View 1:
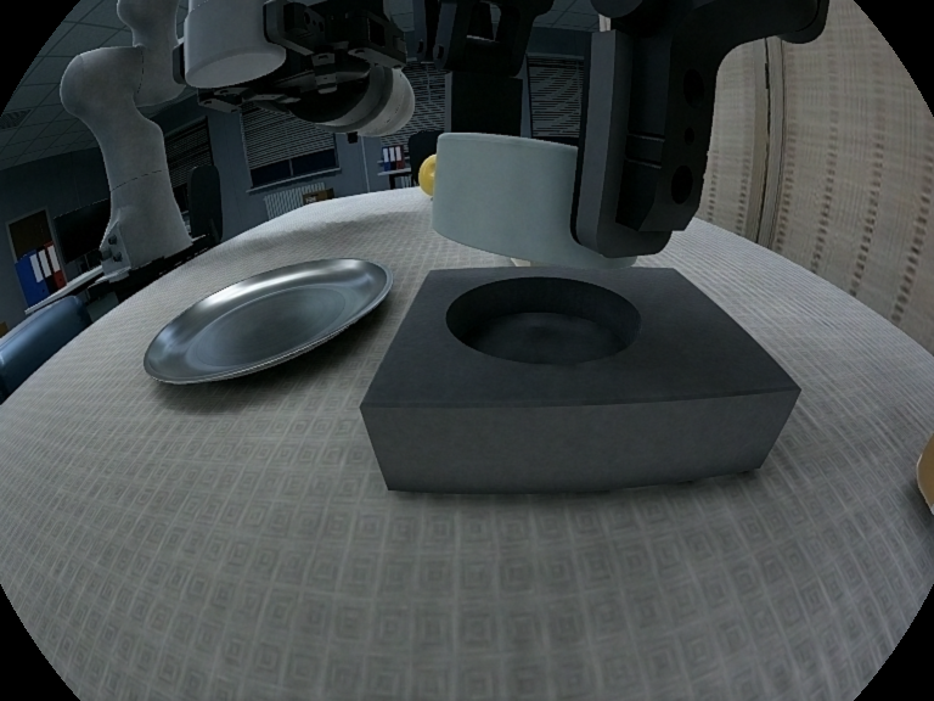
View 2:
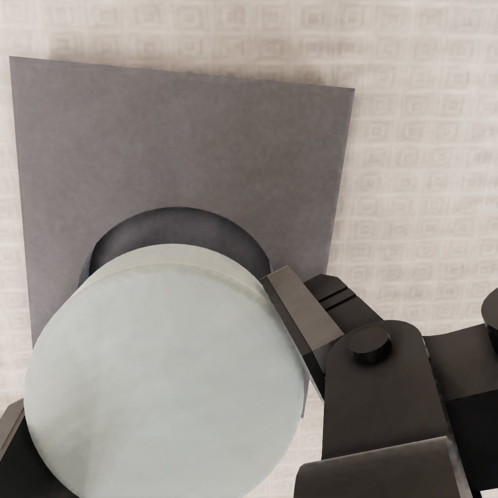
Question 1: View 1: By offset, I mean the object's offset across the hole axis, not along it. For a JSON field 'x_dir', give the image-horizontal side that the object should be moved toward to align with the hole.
right
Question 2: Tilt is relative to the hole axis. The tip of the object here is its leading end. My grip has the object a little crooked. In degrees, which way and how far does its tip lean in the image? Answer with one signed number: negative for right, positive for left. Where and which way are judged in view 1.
10°
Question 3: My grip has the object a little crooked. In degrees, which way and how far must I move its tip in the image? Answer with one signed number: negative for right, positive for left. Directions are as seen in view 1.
-10°
